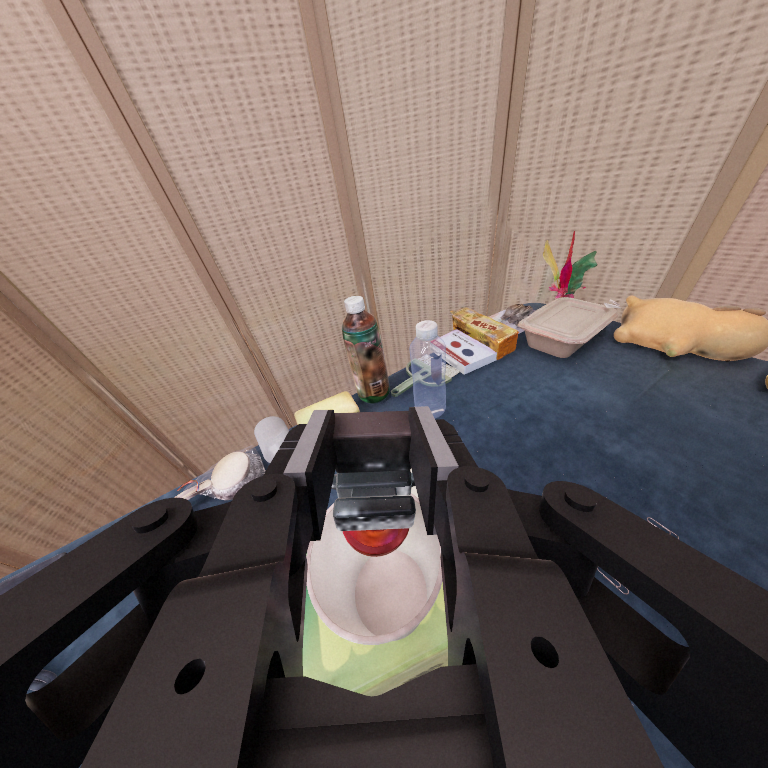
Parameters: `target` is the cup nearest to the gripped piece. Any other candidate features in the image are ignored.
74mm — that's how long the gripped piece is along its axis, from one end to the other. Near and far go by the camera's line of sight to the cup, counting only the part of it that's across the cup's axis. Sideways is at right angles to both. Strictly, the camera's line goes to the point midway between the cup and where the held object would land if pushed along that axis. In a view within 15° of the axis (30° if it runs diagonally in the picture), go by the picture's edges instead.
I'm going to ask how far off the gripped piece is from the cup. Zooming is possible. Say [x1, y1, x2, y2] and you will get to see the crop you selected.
[110, 370, 460, 720]
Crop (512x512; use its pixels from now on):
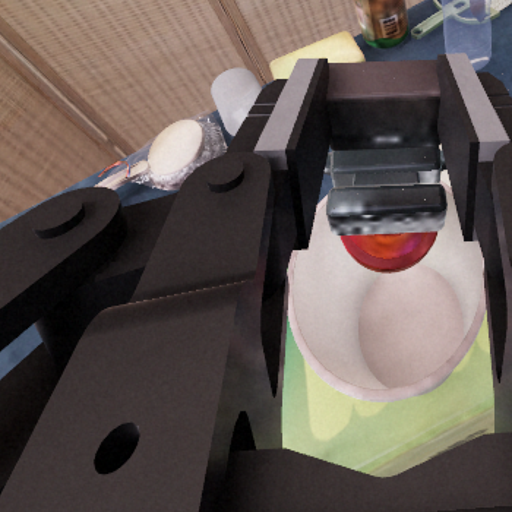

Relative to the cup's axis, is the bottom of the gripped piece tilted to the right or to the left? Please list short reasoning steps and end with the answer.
Bottom at (389, 218)
50 mm back along its center line: (385, 142)
If it were straight, that would be at (361, 141)
The difference has a component of 22.4 px to the right
At about 3.52 px/mm, that's 22.4 / 3.52 = 6.4 mm
Its back end leans asin(6.4 / 50) = 7° that way, so its bottom points to the left
=> left

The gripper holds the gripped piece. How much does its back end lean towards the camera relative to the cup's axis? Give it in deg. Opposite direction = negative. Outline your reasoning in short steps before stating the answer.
Bottom at (389, 218)
50 mm back along its center line: (385, 142)
If it were straight, that would be at (361, 141)
The difference has a component of 10.1 px nearer to the camera
At about 2.93 px/mm, that's 10.1 / 2.93 = 3.4 mm
Its back end leans asin(3.4 / 50) = 4° that way, so its bottom points further from the camera
=> 4

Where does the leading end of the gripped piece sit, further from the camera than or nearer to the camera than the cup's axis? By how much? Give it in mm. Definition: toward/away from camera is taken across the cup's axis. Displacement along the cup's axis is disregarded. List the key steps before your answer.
Bottom at (389, 218), cup at (386, 260)
Gap along the axis ≈ 9.4 mm
Pushed straight in, it lands at (392, 229)
Its miss has a component of 24.7 px further from the camera
Scale that way ≈ 2.76 px/mm
Offset = 24.7 / 2.76 = 8.9 mm
=> further, 8.9 mm

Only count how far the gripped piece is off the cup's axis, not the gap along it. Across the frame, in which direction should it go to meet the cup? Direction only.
left

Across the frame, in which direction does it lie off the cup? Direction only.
right
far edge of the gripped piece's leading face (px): (371, 175)
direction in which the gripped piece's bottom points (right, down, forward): [0.00, 0.76, 0.64]
